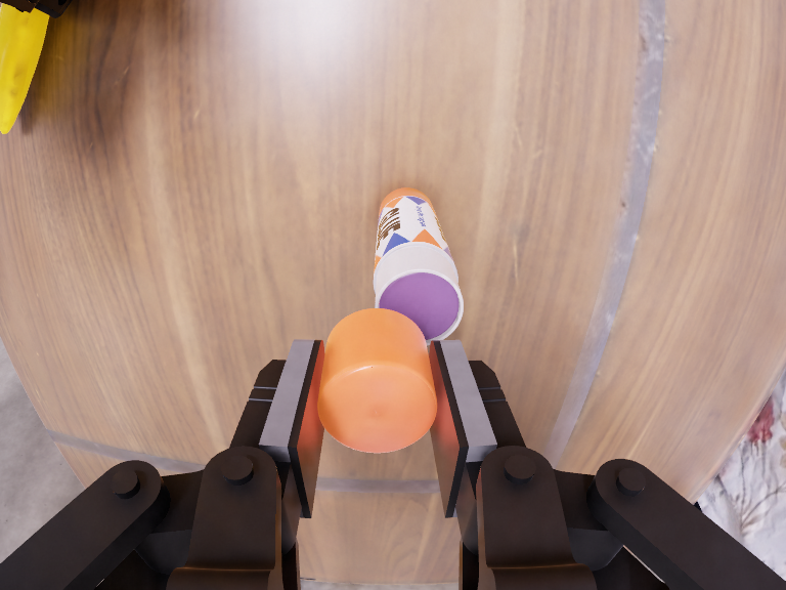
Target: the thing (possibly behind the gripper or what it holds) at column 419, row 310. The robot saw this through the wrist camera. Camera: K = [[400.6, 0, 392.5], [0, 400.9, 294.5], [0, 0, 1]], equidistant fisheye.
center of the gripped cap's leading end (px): (376, 353)
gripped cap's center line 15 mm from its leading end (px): (377, 387)
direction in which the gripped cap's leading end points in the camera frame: [-0.05, -0.40, 0.91]
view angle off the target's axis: 30.2 degrees
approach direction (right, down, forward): [-0.01, -0.47, 0.88]
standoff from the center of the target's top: 9.0 mm
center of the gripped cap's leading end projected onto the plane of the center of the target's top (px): (377, 335)

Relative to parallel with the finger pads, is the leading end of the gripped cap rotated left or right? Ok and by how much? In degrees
0.4 degrees left

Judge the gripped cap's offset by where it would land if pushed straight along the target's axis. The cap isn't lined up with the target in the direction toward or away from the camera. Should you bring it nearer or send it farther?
Nearer

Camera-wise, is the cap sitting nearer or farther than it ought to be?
farther

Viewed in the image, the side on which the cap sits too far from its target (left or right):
Left

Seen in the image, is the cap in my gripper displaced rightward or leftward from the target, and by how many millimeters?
Leftward, 12.2 mm

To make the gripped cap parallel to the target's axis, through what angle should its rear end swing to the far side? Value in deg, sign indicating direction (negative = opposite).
4.0
